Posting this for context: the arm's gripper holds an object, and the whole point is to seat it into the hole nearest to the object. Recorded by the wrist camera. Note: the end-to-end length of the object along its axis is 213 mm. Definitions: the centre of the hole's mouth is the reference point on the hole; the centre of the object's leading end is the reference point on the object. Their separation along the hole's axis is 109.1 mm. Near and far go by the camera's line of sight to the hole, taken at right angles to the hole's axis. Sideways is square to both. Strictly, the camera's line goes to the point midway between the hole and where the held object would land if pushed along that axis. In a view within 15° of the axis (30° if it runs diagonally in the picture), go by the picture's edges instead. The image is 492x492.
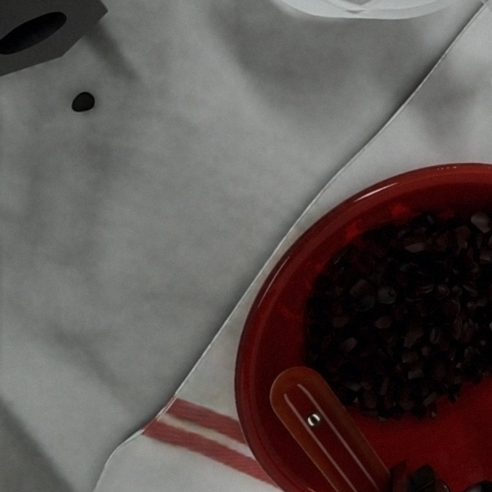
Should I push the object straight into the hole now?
No. Swing the object's tail end 11 deg away from the viewer, pivoting on its leading end. Then guide it straight in.
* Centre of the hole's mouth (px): [31, 33]
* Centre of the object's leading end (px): [282, 372]
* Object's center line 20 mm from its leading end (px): [320, 424]
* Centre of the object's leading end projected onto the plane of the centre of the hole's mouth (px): [29, 34]
